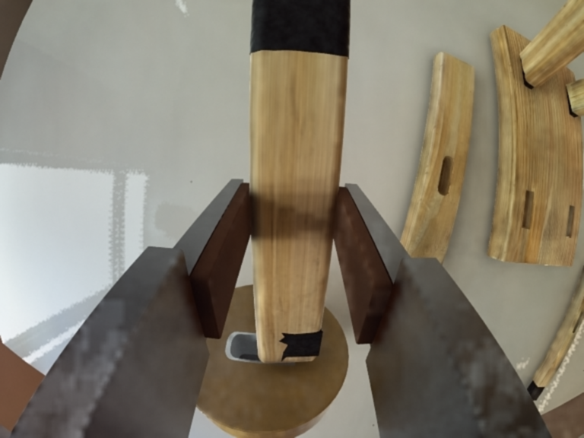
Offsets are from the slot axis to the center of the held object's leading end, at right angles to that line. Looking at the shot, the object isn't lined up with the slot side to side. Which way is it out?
Right
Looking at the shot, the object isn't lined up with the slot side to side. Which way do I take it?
Left
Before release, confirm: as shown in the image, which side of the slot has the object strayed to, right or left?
Right
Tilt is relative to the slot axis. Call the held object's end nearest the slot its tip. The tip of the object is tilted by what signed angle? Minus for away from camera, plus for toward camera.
+11°
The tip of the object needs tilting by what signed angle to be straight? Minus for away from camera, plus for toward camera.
-11°
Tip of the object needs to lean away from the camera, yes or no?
Yes
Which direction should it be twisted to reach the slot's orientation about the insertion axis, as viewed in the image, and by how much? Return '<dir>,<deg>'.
clockwise,7
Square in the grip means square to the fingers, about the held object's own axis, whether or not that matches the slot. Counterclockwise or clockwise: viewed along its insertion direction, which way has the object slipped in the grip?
It has slipped counterclockwise in the grip.
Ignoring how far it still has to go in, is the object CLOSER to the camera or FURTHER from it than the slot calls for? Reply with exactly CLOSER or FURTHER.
CLOSER
